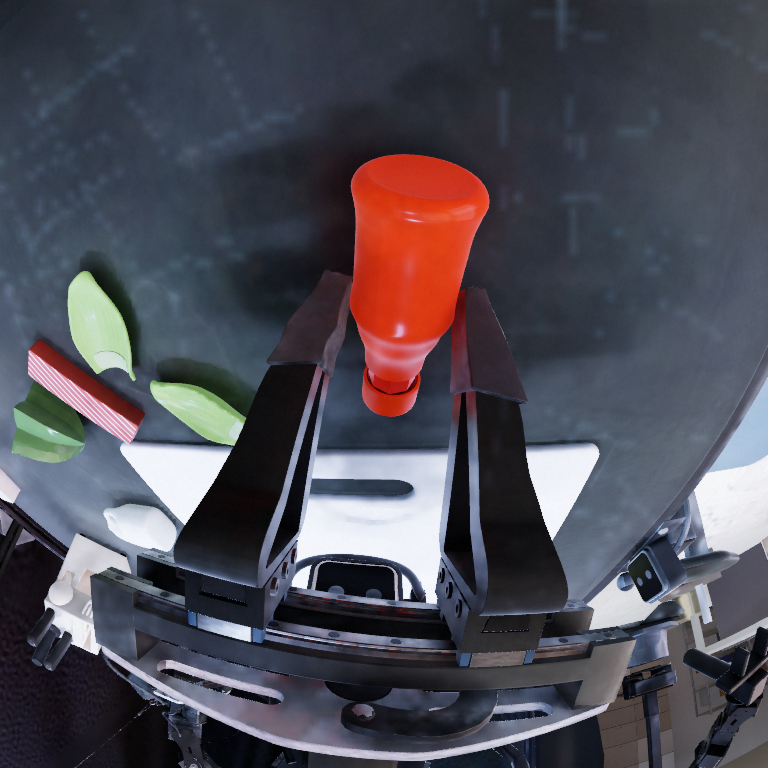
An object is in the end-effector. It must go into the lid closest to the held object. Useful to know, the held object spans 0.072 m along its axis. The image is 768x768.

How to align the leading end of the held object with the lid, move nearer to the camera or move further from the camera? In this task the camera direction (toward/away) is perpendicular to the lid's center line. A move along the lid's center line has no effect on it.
further
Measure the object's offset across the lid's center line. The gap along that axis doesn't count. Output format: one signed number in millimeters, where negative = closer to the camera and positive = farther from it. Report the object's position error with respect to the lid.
-3.6
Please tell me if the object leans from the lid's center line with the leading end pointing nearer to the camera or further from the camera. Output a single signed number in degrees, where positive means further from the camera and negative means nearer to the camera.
5
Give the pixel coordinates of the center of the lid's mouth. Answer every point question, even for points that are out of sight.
(392, 374)
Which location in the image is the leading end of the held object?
(391, 375)
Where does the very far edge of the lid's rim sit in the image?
(395, 357)
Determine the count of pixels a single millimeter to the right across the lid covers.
2.8
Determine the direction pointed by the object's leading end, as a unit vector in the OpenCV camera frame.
[-0.08, 0.58, 0.81]
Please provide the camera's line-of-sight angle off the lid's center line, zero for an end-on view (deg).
42
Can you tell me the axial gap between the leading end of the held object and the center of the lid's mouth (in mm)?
3.8
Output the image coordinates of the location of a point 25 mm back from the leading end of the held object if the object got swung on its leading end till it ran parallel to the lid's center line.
(401, 319)
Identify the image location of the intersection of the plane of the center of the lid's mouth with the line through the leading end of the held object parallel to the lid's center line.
(390, 382)
